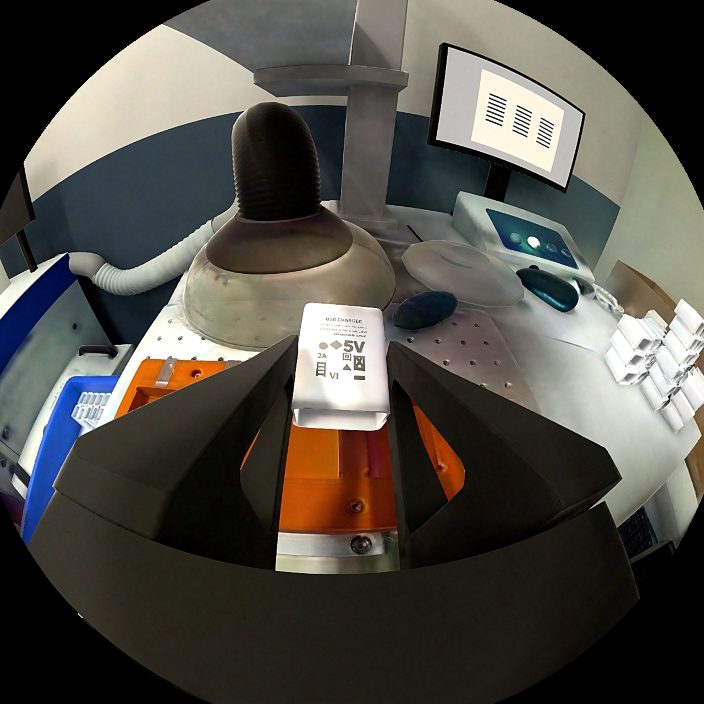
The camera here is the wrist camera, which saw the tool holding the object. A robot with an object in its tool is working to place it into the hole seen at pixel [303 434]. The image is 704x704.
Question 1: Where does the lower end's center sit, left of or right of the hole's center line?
Right
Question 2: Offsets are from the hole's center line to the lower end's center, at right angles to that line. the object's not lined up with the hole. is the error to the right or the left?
to the right
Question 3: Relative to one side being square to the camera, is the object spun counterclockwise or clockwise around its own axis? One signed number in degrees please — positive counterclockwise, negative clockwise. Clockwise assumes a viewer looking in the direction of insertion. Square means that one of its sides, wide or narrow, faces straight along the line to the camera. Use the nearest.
7
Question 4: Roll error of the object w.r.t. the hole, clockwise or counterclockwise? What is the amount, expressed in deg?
2° clockwise
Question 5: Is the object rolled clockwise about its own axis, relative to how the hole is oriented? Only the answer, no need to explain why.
Yes
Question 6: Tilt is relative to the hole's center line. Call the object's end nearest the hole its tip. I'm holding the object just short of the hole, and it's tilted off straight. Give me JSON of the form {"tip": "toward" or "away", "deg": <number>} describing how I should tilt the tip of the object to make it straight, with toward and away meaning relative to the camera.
{"tip": "toward", "deg": 12}
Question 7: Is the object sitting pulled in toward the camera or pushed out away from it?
Pushed out away from the camera, 10 mm.
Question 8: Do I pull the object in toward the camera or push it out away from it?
Pull it in toward the camera, 10 mm.
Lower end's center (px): (338, 378)
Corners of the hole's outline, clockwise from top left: (273, 395), (340, 396), (342, 478), (261, 475)
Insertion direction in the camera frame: [-0.07, 0.70, 0.71]
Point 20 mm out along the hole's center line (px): (300, 414)
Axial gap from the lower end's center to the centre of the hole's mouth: 32 mm
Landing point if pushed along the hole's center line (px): (336, 415)
